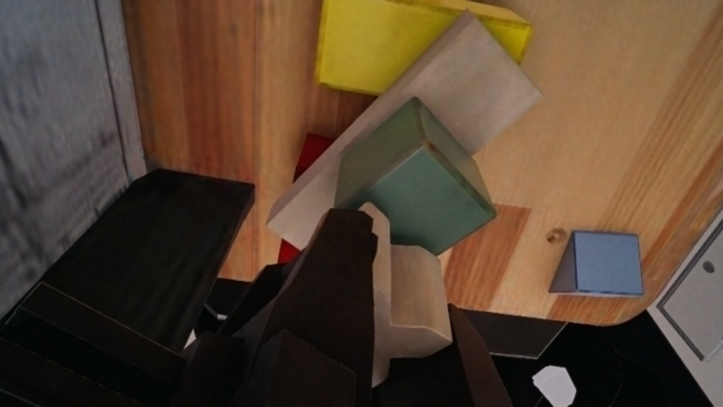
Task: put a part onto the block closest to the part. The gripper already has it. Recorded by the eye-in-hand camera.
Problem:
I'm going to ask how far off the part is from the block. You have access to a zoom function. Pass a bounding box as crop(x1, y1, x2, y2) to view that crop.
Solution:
crop(110, 27, 490, 407)
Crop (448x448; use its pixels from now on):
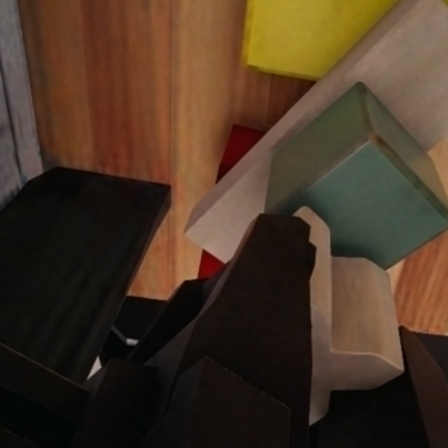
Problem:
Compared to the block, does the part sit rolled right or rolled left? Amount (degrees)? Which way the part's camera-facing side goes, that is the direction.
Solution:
2° left
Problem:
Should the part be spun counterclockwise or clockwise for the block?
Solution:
Clockwise
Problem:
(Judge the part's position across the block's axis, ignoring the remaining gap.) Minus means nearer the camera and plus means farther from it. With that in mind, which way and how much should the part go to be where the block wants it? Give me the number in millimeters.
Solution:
-7 mm
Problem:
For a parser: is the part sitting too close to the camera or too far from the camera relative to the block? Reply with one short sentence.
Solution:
It is too far from the camera.
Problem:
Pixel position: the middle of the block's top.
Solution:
(360, 222)
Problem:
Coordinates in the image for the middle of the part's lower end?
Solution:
(305, 273)
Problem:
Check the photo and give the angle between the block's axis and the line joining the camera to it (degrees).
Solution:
35
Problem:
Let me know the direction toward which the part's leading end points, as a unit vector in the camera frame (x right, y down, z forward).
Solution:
[0.05, -0.56, 0.83]
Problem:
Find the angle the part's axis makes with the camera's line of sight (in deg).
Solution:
41
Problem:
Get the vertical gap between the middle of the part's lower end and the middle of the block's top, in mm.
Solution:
7
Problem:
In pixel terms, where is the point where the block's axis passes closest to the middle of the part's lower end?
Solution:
(362, 242)
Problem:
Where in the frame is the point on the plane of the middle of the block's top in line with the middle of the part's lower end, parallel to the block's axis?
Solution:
(306, 253)
